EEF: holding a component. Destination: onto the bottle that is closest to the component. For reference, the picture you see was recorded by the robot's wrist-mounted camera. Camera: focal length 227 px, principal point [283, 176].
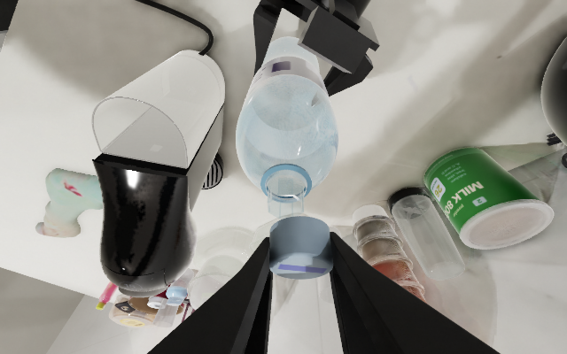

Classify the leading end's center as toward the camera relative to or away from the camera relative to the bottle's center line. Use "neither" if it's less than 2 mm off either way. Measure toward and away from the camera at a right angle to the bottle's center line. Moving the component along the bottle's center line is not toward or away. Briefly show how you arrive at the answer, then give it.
Leading end at [299, 232], bottle at [285, 207]
Gap along the axis ≈ 23.0 mm
Pushed straight on, it lands at [298, 198]
Its miss has a component of 9.2 px toward the camera
Scale that way ≈ 1.21 px/mm
Offset = 9.2 / 1.21 = 7.6 mm
=> Toward
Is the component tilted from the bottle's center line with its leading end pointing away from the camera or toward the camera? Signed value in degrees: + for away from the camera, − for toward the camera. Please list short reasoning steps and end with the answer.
If it were straight, the component would be seen about 54° from end-on
It's seen about 61° from end-on
Its rear end leans 61 - 54 = 7° away from the camera, so its leading end points toward the camera
=> -7
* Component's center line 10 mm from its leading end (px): [300, 252]
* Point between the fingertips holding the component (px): [299, 244]
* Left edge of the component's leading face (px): [269, 232]
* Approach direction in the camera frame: [0.02, -0.65, 0.76]
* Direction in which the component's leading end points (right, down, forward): [0.01, -0.73, 0.68]
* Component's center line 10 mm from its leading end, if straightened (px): [300, 251]
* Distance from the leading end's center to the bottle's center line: 10.4 mm
